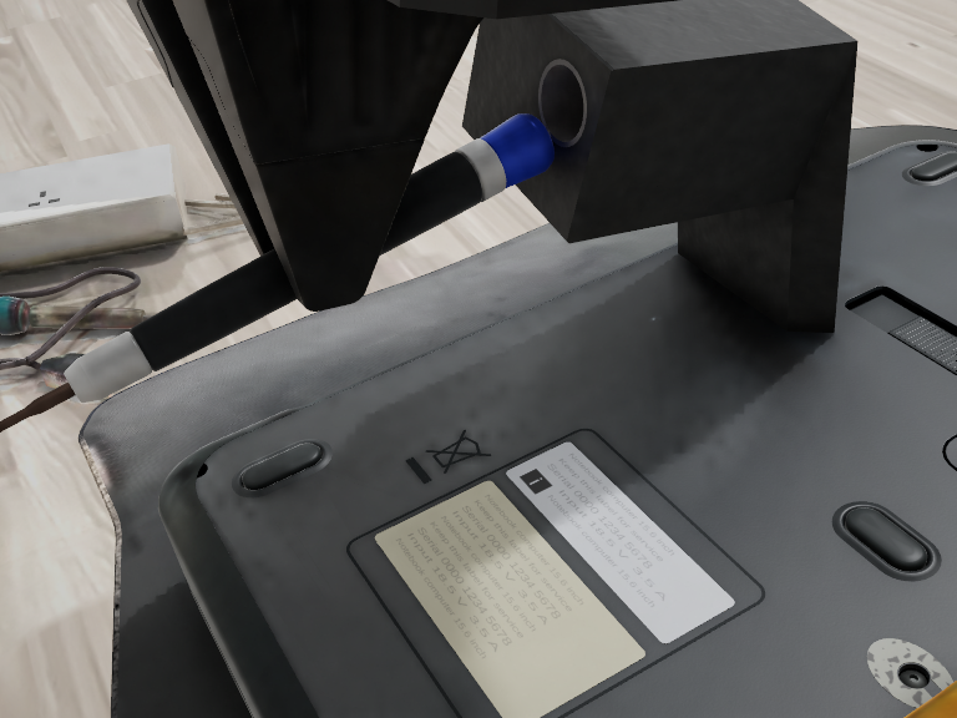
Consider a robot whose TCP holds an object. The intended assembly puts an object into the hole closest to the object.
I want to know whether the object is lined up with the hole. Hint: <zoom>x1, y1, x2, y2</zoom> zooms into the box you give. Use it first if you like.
<zoom>350, 0, 600, 250</zoom>
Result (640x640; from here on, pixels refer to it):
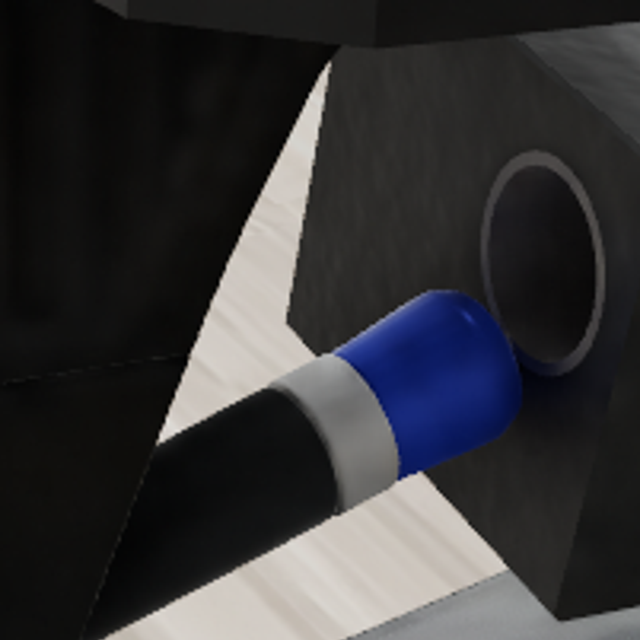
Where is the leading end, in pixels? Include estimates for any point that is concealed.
(486, 352)
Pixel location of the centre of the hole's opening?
(541, 264)
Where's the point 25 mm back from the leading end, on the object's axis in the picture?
(202, 504)
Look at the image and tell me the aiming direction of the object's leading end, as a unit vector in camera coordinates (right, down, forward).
[0.83, -0.49, 0.28]
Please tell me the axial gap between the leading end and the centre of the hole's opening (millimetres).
2.7 mm
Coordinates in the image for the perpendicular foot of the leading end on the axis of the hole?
(509, 268)
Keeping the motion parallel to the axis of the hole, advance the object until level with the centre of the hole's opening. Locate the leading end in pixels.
(516, 348)
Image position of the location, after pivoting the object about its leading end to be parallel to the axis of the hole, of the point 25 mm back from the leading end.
(185, 396)
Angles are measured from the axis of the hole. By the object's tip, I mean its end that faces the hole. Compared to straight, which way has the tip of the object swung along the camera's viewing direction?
Toward the camera
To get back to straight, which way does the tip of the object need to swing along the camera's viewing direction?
Away from the camera
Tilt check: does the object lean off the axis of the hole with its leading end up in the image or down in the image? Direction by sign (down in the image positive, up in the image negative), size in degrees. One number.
-18.0
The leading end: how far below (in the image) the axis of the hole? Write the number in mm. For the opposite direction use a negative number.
5.7
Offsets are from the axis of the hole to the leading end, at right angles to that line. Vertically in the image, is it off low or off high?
Low
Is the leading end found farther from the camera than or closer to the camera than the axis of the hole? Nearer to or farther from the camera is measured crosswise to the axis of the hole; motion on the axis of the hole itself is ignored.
farther
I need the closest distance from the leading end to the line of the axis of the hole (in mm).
7.3 mm
